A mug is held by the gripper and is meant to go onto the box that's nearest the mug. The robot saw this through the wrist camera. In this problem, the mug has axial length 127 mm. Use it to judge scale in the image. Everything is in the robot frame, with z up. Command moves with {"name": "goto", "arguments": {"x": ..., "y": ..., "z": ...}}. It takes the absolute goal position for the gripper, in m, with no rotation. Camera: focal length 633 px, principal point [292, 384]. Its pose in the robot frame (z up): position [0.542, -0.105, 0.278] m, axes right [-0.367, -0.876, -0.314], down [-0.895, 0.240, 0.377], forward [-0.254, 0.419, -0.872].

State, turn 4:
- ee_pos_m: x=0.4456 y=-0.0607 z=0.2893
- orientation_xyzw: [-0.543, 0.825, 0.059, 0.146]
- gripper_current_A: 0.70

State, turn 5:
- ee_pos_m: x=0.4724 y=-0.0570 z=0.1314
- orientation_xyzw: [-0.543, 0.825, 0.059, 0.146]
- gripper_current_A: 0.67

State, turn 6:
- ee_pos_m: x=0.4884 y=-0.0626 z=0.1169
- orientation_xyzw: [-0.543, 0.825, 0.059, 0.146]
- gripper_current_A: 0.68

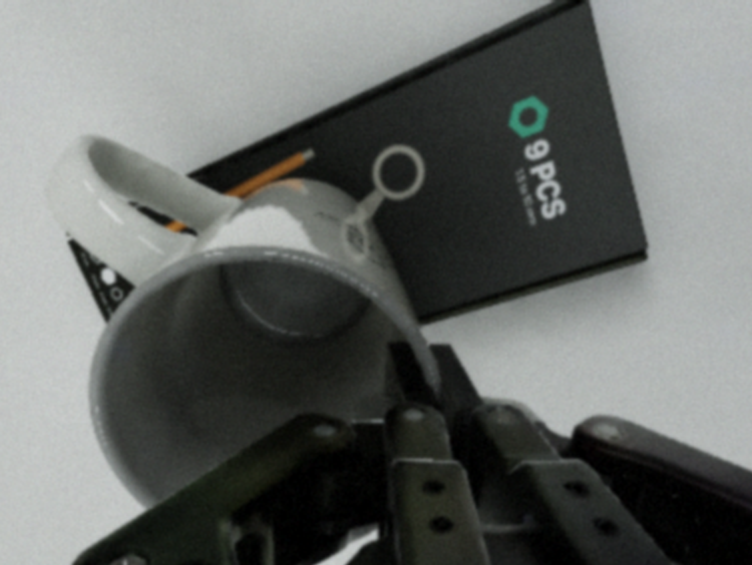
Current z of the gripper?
0.1169
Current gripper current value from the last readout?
0.68 A
